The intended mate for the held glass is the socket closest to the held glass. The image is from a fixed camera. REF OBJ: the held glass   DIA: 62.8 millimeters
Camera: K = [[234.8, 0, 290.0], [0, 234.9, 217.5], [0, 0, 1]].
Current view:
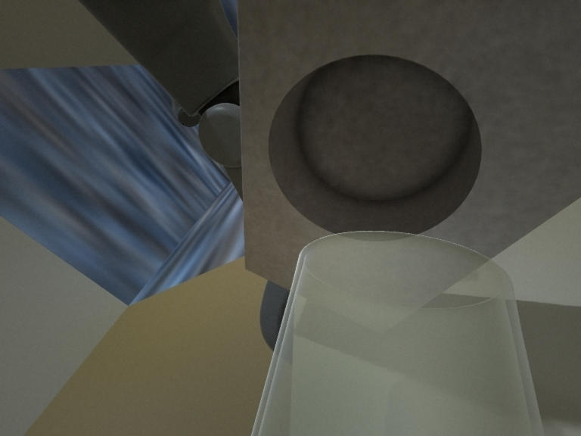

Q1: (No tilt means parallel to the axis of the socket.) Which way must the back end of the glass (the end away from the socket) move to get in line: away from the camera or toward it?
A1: Toward it
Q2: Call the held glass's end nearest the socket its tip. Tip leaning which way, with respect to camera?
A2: Toward the camera.
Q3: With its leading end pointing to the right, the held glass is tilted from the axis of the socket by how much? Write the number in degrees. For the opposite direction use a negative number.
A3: -7
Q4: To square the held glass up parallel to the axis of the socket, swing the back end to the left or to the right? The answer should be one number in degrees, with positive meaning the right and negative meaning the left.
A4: -7
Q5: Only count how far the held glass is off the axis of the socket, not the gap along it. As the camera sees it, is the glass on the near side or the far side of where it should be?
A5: the far side
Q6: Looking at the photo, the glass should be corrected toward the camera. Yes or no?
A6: Yes
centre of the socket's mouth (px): (355, 172)
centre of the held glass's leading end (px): (387, 278)
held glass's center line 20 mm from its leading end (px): (384, 341)
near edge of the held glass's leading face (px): (417, 232)
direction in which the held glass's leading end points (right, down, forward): [0.26, -0.82, 0.51]
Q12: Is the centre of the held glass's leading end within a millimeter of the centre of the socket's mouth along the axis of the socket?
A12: no
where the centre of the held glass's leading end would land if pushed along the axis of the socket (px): (394, 240)
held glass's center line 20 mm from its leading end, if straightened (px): (378, 334)
